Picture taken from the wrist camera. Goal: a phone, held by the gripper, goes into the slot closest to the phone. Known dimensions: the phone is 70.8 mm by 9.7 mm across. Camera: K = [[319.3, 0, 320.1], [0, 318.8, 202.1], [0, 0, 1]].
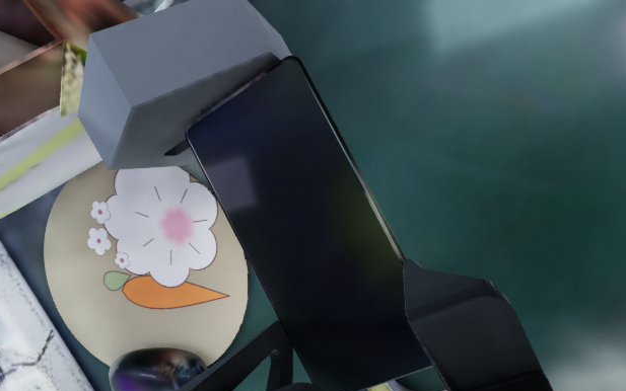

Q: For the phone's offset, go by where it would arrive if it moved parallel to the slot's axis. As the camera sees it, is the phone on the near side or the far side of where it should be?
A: the near side
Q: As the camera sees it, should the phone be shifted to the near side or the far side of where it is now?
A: the far side
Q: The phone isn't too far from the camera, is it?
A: No, it isn't.
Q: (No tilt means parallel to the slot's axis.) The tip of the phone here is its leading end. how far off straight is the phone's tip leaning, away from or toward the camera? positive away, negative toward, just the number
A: +2°
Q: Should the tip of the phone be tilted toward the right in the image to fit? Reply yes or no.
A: no
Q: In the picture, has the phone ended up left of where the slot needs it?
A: No
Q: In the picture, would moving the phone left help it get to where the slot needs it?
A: Yes
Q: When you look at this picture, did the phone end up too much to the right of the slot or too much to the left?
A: right
